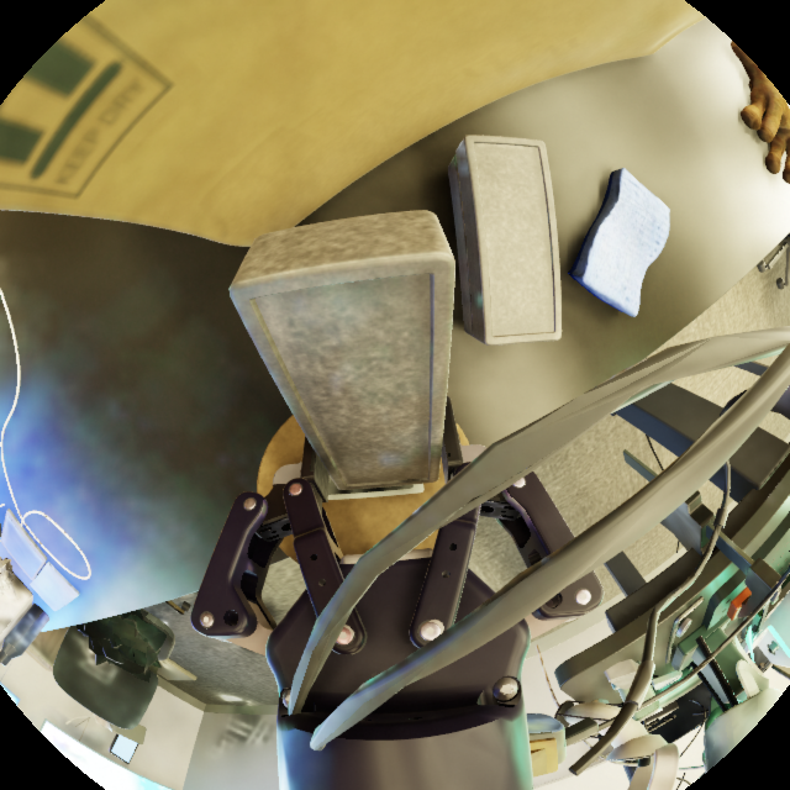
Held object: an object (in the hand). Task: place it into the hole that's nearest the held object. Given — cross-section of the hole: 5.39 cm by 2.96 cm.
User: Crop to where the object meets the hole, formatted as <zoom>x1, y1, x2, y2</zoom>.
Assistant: <zoom>110, 110, 560, 560</zoom>
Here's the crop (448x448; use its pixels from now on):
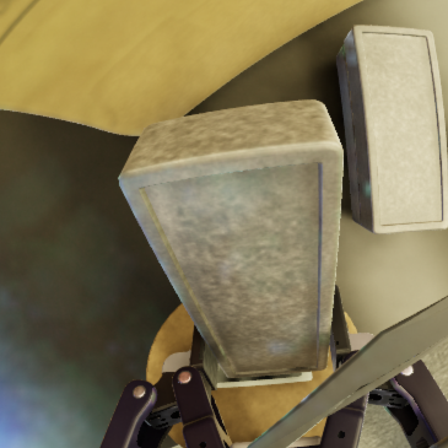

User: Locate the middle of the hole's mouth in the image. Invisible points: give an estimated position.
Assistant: [250, 356]

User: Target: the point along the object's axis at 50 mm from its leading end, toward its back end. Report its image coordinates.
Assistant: [263, 301]

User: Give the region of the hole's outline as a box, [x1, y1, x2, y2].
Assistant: [202, 330, 301, 383]

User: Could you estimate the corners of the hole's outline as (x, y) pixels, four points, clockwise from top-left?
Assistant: [205, 338], [296, 330], [301, 376], [202, 383]

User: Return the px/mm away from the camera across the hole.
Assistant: 1.6

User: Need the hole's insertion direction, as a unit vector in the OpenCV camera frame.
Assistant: [0.06, 0.65, 0.75]

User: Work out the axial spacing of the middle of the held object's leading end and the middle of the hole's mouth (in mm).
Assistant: 5.2 mm

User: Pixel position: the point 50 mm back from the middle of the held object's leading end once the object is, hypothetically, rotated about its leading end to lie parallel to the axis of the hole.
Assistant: [265, 293]

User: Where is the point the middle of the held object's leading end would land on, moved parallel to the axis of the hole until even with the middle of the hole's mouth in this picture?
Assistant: [276, 356]

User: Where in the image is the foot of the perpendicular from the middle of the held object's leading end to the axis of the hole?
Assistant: [249, 352]

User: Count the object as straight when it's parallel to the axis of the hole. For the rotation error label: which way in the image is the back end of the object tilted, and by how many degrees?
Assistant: Left, 2°

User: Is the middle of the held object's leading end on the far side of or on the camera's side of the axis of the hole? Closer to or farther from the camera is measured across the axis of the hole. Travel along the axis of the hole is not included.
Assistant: Camera's side

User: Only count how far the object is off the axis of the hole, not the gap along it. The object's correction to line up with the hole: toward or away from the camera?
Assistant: Away

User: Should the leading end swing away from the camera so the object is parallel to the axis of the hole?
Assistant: No
